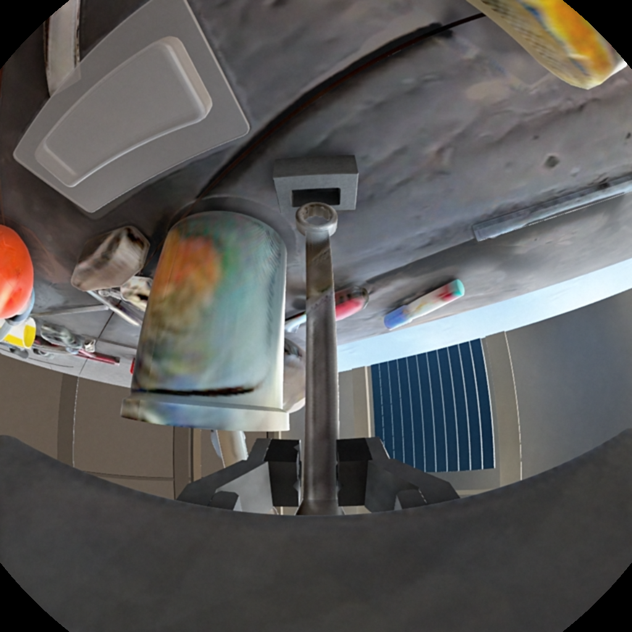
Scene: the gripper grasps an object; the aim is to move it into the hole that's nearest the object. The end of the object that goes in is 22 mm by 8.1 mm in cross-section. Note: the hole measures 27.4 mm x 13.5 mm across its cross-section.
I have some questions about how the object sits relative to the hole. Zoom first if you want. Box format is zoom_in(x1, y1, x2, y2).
zoom_in(200, 110, 410, 320)
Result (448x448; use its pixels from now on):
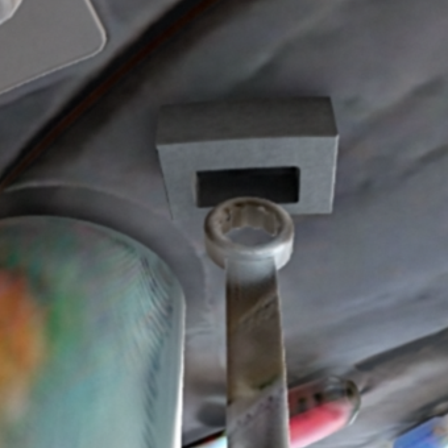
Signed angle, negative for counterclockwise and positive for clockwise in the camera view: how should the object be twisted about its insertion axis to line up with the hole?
-2.9°
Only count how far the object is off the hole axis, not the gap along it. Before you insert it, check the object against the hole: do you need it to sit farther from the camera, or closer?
Closer
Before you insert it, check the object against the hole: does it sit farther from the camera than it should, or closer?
Farther
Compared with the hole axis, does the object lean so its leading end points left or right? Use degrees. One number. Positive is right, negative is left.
+0.8
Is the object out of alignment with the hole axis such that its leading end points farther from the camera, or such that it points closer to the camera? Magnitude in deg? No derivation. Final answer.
5.8° farther
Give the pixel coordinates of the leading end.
(246, 207)
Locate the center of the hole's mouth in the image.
(246, 187)
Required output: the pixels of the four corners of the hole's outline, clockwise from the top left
(189, 171), (300, 165), (299, 203), (195, 208)
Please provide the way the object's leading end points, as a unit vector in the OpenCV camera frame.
[-0.01, -0.88, 0.47]
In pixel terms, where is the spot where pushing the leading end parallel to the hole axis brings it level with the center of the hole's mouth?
(246, 203)
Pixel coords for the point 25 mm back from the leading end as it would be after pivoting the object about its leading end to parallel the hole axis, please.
(249, 282)
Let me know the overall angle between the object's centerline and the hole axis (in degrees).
5.9
